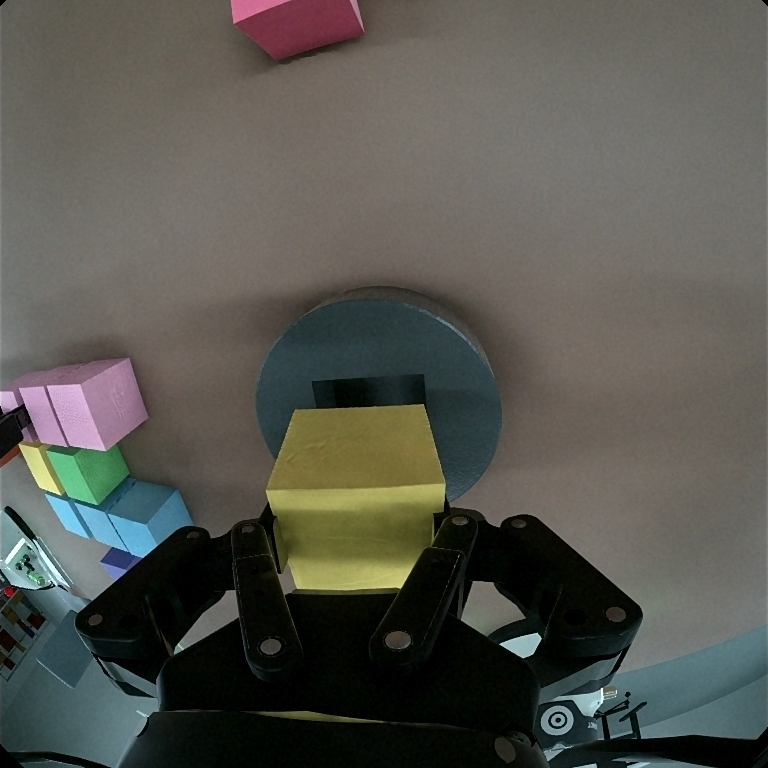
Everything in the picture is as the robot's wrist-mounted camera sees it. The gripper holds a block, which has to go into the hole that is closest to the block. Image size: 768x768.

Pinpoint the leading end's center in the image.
(362, 458)
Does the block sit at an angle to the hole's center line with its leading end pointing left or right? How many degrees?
9° left
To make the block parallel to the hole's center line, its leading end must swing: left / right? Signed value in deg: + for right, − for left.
+9
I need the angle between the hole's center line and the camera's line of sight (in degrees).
32
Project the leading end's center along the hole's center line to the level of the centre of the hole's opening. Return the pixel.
(372, 426)
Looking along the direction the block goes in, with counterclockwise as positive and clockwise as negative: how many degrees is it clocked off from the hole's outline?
-5°
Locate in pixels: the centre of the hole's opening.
(372, 426)
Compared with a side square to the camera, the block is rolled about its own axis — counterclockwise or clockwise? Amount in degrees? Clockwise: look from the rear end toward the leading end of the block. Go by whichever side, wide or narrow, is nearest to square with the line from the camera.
6° counterclockwise
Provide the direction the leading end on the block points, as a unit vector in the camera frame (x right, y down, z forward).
[-0.03, -0.42, 0.91]
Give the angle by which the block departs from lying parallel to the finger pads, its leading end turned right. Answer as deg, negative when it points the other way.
0
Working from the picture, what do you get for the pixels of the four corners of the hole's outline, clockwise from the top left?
(310, 380), (424, 373), (431, 468), (330, 469)
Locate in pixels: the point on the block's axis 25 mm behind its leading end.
(361, 490)
